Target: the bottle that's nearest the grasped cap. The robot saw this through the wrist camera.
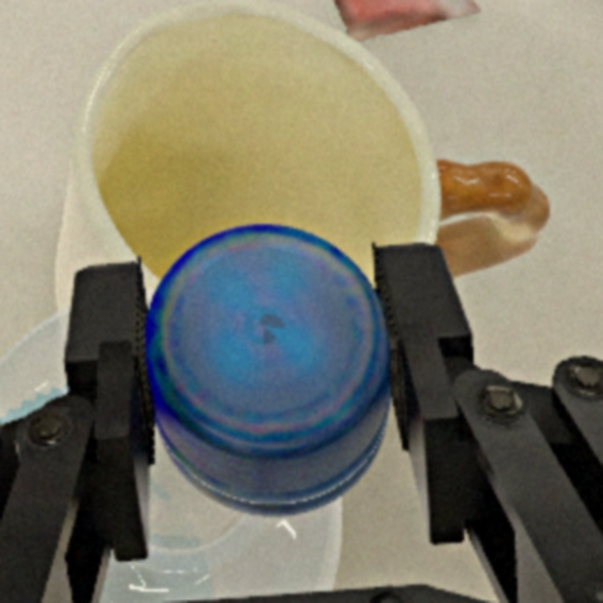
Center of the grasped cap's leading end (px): (269, 393)
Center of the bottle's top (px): (195, 414)
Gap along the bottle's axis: 10.3 mm
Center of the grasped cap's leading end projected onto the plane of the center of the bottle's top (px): (252, 417)

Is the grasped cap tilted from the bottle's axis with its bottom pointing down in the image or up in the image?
Down

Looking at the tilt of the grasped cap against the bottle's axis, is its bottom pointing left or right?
Right
